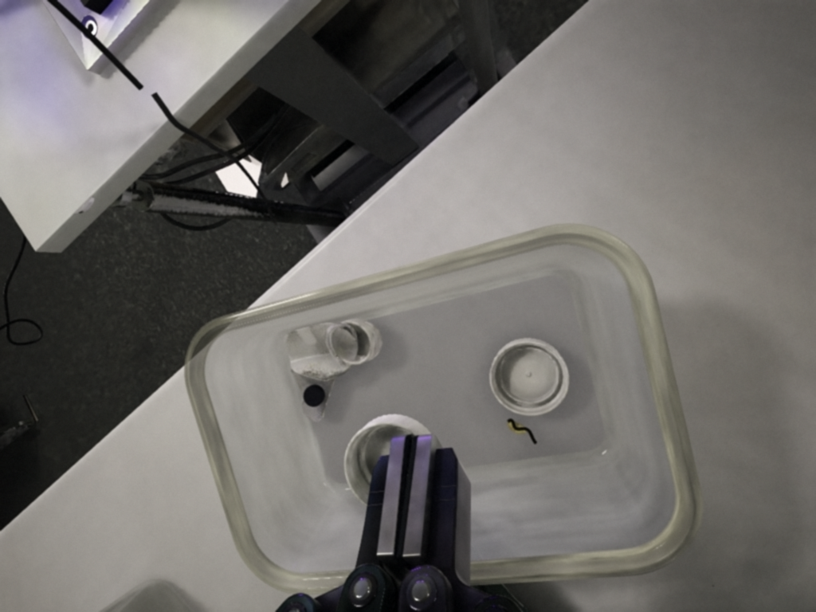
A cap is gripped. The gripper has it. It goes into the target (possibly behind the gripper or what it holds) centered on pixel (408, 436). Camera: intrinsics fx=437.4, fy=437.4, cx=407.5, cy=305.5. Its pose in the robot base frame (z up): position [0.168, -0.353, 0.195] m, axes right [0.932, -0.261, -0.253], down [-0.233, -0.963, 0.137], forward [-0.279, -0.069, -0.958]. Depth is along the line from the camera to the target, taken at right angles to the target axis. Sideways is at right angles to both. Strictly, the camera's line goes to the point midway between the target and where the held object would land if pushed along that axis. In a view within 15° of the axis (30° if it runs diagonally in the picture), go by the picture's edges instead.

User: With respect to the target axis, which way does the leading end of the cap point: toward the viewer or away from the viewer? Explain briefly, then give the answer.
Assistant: If it were straight, the cap would be seen about 31° from end-on
It's seen about 27° from end-on
Its rear end leans 31 - 27 = 4° toward the viewer, so its leading end points away from the viewer
Answer: Away
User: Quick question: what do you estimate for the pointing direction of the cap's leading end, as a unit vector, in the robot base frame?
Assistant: [-0.04, -0.06, -1.00]
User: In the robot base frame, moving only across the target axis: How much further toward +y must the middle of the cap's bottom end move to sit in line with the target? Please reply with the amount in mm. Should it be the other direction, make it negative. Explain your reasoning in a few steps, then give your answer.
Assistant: Move to the right ≈ -0.6 mm, along [0.72, -0.70, 0.00]
Move away from the viewer ≈ -7.9 mm, along [-0.70, -0.72, 0.00]
y: -0.6 × -0.7 + -7.9 × -0.72 = 6.1 mm
Answer: 6.1
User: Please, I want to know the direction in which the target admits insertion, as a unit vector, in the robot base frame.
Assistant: [0.00, 0.00, -1.00]
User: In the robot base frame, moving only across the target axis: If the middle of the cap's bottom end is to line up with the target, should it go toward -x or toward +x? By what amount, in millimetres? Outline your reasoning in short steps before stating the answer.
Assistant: Move to the right ≈ -0.6 mm, along [0.72, -0.70, 0.00]
Move away from the viewer ≈ -7.9 mm, along [-0.70, -0.72, 0.00]
x: -0.6 × 0.72 + -7.9 × -0.7 = 5.1 mm
Answer: +x, 5.1 mm
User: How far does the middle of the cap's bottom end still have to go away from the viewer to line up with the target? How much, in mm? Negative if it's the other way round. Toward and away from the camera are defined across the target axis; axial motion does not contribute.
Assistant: -7.9
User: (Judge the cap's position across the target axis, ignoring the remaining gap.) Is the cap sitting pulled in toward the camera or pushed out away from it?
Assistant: Pushed out away from the camera, 7.9 mm.
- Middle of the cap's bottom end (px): (397, 457)
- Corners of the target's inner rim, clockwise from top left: (176, 337), (625, 216), (706, 562), (255, 590)
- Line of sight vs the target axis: 28°
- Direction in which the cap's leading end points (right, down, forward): [0.23, -0.07, 0.97]
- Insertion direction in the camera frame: [0.25, -0.14, 0.96]
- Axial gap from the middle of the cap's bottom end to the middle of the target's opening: 2.9 mm
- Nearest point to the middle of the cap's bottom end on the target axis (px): (405, 439)
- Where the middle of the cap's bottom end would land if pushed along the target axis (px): (399, 454)
